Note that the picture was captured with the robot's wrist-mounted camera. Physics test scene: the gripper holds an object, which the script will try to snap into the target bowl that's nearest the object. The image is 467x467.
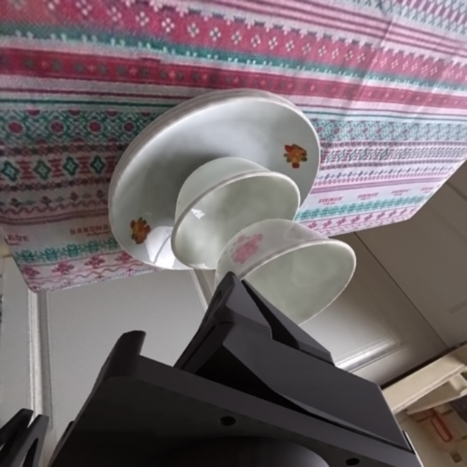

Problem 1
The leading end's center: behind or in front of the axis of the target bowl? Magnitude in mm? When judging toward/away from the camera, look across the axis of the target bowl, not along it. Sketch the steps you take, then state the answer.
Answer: Leading end at (255, 244), target bowl at (239, 228)
Gap along the axis ≈ 11.0 mm
Pushed straight in, it lands at (249, 234)
Its miss has a component of 10.2 px away from the viewer
Scale that way ≈ 0.68 px/mm
Offset = 10.2 / 0.68 = 15.0 mm
Answer: 15.0 mm behind
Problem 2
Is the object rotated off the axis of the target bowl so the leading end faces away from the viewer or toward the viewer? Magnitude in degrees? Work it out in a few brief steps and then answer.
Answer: If it were straight, the object would be seen about 60° from end-on
It's seen about 53° from end-on
Its back end leans 60 - 53 = 7° toward the viewer, so its leading end points away from the viewer
Answer: 7° away
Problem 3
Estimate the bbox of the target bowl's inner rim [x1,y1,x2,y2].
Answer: [175, 176, 297, 267]
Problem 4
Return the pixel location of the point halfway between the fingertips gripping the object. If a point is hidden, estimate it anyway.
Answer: (230, 281)
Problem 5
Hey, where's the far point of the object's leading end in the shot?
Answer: (263, 261)
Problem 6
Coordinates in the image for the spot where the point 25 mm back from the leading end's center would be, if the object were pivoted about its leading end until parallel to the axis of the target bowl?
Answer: (269, 269)
